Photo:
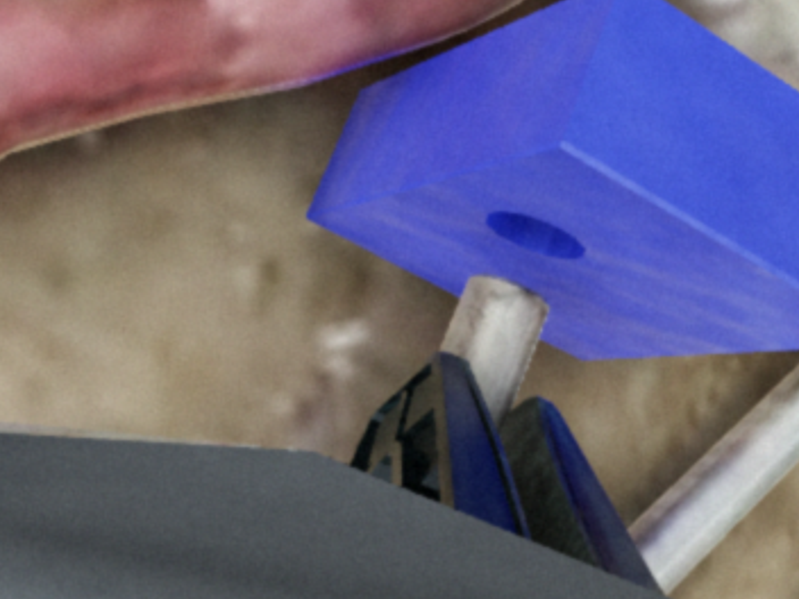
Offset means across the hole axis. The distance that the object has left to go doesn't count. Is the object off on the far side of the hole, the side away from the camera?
Yes
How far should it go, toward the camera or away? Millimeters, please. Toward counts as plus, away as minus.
+4.9 mm
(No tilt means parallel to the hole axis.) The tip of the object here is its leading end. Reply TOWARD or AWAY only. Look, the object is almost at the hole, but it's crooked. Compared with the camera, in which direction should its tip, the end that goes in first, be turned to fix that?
AWAY
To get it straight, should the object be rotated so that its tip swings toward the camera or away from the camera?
Away from the camera
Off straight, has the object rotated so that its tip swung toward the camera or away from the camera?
Toward the camera
